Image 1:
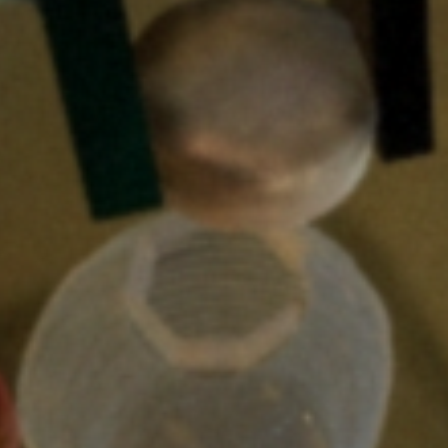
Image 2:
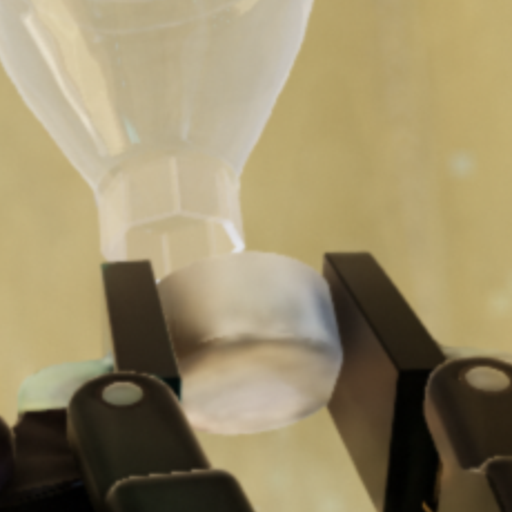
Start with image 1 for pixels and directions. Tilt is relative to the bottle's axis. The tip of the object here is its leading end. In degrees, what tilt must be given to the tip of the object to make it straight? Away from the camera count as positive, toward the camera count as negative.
+6°
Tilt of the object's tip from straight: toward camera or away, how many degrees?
Toward, 6°
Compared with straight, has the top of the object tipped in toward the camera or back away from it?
It has tipped 6 degrees back away from the camera.
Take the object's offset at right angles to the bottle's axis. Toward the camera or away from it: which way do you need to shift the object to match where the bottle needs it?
Toward
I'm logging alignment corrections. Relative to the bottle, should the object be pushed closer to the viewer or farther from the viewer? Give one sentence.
It should be pushed closer to the viewer.
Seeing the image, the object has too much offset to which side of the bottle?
The right
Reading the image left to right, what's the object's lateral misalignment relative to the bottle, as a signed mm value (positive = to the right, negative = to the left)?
+4 mm
